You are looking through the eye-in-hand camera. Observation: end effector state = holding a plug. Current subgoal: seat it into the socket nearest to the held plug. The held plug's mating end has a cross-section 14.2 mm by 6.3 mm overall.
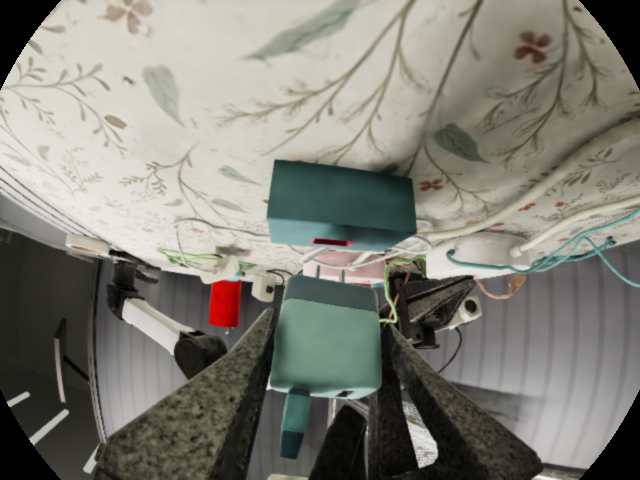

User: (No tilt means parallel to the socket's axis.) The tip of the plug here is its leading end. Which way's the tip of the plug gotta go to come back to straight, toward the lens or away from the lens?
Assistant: Toward

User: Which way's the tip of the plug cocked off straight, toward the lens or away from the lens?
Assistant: Away

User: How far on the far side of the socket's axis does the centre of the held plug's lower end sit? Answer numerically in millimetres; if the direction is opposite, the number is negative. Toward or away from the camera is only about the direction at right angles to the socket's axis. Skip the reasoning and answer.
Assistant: +1.1

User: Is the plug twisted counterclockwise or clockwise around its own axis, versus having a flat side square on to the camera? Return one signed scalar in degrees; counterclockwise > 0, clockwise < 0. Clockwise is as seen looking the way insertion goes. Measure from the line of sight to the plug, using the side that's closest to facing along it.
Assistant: -13

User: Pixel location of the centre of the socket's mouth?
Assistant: (331, 242)

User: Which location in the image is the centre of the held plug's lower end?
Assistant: (329, 269)

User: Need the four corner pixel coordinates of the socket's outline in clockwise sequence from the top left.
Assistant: (315, 238), (352, 241), (346, 246), (312, 243)

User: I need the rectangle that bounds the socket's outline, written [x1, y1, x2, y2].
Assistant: [312, 238, 352, 246]

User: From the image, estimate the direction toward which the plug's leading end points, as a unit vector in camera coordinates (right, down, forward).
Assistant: [0.06, -0.68, 0.73]

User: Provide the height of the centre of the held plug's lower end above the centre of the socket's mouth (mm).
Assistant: 14.2

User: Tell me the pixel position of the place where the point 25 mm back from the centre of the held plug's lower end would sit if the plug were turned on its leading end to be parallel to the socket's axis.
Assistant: (327, 318)

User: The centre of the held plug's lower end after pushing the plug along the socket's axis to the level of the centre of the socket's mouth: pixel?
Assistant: (330, 243)
